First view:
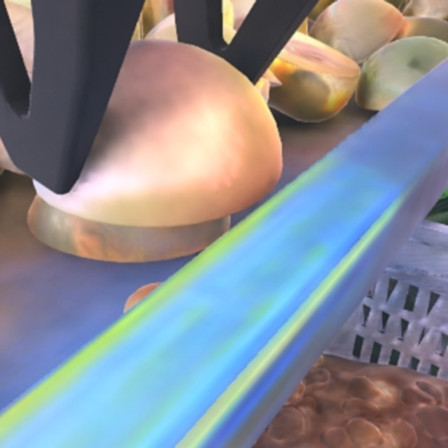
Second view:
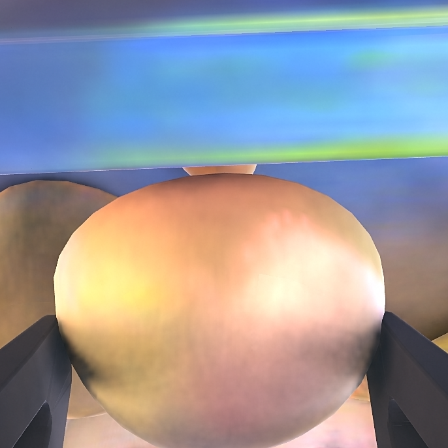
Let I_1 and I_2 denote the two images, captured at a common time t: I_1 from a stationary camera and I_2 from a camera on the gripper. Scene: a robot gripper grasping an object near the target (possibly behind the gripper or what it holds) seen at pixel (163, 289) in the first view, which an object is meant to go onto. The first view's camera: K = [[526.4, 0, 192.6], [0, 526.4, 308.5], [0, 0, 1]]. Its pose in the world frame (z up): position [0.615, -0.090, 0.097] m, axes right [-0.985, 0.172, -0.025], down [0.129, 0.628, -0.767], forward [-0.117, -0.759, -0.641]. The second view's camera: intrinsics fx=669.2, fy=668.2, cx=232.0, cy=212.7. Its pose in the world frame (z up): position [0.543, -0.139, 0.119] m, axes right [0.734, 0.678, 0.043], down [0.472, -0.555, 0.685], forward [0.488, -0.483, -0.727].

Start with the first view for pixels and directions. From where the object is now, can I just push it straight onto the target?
Yes. It's lined up and straight, so push it straight on.
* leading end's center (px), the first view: (158, 167)
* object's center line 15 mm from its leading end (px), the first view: (154, 99)
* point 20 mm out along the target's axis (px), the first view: (159, 226)
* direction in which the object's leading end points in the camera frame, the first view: [0.02, 0.78, 0.63]
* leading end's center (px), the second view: (221, 294)
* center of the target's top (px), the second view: (215, 167)
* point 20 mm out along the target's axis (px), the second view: (217, 234)
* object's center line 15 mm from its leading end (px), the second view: (223, 369)
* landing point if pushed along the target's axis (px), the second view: (216, 162)
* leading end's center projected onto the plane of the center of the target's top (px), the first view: (167, 292)
